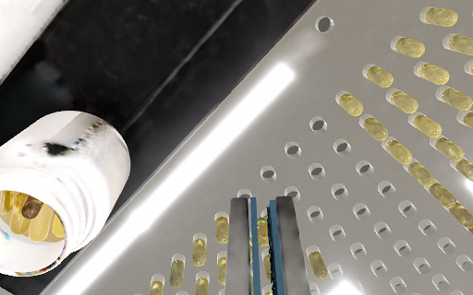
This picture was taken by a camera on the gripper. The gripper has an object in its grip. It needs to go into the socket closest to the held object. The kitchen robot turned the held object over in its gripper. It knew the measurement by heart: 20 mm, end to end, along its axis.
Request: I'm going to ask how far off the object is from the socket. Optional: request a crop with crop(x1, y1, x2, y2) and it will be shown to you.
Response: crop(210, 150, 330, 270)
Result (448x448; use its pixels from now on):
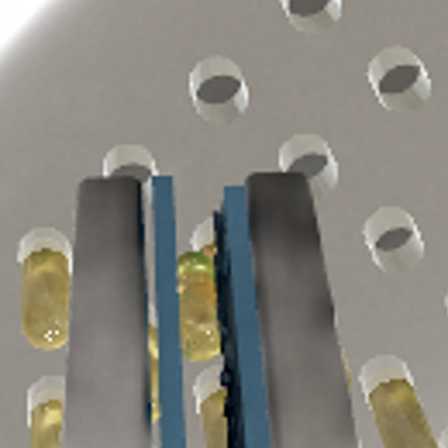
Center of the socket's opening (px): [131, 187]
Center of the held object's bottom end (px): [193, 269]
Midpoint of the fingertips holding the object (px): [194, 252]
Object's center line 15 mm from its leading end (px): [197, 323]
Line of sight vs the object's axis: 20 degrees
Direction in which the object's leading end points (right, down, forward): [0.03, -0.18, 0.98]
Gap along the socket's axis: 22.9 mm
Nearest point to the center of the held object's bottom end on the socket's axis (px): [147, 287]
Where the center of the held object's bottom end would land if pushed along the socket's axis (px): [172, 170]
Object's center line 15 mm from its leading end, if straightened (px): [209, 347]
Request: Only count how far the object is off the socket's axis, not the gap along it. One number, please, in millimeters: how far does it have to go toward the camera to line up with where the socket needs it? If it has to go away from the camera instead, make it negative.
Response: -1.2 mm
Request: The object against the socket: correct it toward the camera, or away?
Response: away
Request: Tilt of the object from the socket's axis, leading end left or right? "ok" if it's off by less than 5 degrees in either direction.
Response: ok
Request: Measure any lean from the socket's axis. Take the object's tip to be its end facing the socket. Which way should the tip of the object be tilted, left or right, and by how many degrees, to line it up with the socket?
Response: Left, 3 degrees
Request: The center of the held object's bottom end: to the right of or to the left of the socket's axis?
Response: Right
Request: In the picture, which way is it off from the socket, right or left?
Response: right
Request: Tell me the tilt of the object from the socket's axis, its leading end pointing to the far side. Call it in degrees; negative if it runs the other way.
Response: 11
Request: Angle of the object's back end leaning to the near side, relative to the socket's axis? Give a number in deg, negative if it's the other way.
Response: 11
